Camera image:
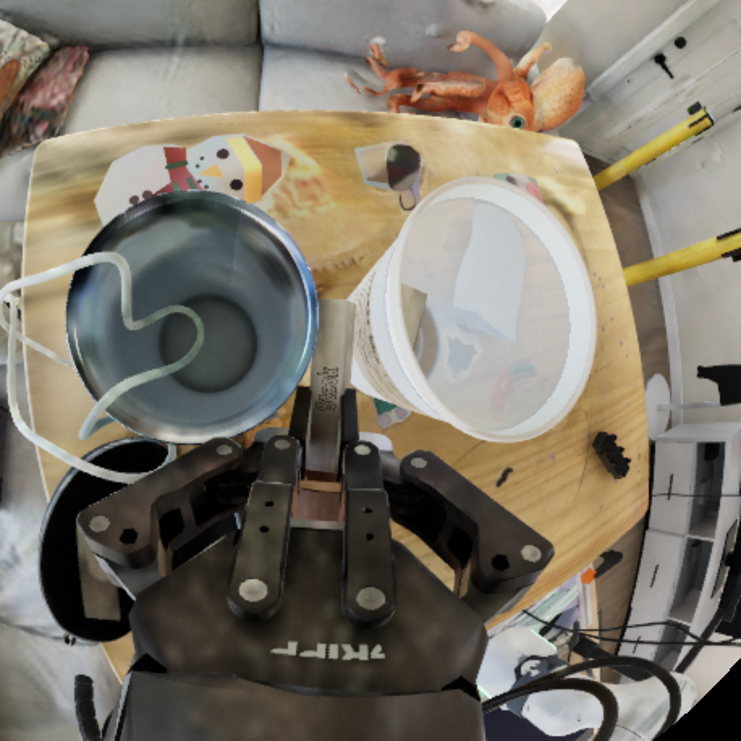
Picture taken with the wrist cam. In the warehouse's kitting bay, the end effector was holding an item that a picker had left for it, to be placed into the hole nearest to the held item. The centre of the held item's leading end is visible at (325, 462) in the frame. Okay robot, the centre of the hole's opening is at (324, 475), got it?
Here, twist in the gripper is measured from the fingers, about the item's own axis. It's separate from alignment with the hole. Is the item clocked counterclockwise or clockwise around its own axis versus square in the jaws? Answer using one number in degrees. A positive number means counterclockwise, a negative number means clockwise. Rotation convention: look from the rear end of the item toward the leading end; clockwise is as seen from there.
-9
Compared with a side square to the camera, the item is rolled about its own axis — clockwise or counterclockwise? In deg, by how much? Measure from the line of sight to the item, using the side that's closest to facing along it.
Clockwise, 9 degrees
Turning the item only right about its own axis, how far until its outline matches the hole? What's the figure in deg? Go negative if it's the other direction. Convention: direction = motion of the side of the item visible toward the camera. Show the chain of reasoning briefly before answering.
Across its leading end, its midline runs from (310, 460) to (341, 464)
Matched to the hole, that would run from (309, 461) to (341, 462)
So it's rolled about 17° left
Final answer: 17
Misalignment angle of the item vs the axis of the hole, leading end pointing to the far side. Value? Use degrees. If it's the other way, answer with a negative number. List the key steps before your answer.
If it were straight, the item would be seen about 79° from end-on
It's seen about 69° from end-on
Its rear end leans 79 - 69 = 10° to the near side, so its leading end points to the far side
Final answer: 10
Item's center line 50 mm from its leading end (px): (333, 357)
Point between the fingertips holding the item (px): (325, 406)
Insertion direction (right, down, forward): [-0.11, 0.97, -0.23]
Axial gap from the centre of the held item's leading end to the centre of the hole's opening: 6.2 mm
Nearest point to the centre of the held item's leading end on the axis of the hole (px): (325, 462)
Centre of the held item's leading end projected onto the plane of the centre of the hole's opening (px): (324, 474)
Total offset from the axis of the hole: 0.2 mm
